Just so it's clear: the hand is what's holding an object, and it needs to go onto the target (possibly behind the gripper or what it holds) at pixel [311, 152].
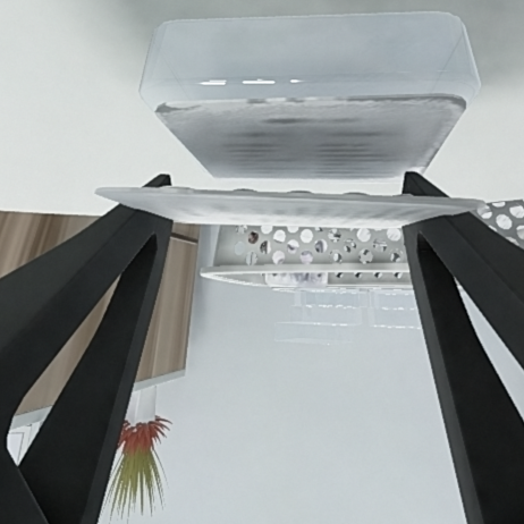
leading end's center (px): (285, 200)
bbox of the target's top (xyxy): [143, 94, 478, 184]
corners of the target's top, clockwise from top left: (143, 104), (478, 94), (417, 183), (219, 184)
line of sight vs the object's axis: 83.3°
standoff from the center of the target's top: 13.8 mm
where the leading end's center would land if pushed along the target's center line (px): (285, 142)
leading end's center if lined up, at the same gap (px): (312, 208)

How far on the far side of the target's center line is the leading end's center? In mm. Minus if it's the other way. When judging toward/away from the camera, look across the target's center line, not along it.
-7.7

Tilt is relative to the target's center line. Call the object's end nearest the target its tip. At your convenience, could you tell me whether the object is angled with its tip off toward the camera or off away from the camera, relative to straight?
Toward

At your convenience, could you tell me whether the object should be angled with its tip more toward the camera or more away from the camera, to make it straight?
Away

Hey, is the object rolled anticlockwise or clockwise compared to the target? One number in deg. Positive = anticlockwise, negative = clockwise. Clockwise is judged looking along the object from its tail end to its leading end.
-6.6

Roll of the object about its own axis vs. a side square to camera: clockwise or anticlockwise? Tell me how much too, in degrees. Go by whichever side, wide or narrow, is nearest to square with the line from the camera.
clockwise, 0.5°
